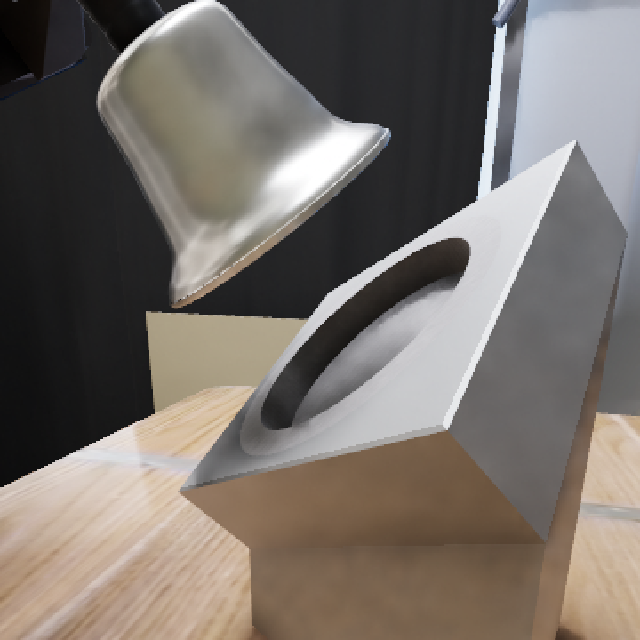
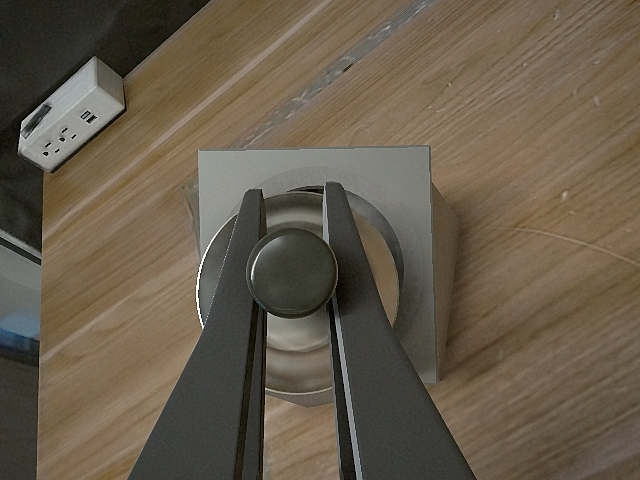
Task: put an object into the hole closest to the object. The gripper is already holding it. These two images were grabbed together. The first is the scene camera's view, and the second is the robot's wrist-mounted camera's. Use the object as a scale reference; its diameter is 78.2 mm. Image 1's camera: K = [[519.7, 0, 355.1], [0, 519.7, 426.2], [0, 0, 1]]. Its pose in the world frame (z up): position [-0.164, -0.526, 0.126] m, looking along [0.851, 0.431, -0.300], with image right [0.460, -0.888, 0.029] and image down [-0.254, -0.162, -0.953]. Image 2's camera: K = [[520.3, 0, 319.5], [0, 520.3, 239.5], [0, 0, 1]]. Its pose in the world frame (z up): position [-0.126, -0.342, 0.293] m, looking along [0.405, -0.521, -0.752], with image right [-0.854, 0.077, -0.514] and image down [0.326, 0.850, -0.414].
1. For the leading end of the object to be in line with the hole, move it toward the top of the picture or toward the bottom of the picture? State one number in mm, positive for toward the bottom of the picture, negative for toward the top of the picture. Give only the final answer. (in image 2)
-6.0
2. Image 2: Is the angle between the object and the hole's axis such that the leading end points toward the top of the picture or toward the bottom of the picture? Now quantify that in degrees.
down, 6 degrees
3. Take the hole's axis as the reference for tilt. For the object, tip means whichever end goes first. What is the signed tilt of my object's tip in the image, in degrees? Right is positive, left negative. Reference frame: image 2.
2°
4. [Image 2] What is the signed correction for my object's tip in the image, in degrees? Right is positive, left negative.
-2°
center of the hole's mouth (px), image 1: (356, 330)
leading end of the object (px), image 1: (278, 222)
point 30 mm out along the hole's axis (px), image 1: (286, 250)
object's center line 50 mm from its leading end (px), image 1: (150, 46)
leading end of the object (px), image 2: (298, 290)
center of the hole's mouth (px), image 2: (318, 271)
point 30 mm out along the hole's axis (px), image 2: (322, 274)
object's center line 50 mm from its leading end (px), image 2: (296, 287)
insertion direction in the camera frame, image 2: [-0.06, 0.02, 1.00]
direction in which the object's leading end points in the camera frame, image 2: [-0.03, 0.12, 0.99]
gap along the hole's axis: 36.4 mm
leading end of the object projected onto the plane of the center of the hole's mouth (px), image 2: (297, 284)
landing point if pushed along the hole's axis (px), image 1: (358, 315)
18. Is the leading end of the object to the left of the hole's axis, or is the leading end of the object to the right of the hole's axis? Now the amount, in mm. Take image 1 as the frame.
right, 3.3 mm
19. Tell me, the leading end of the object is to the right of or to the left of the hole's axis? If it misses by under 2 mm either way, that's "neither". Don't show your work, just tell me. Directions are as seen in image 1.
right
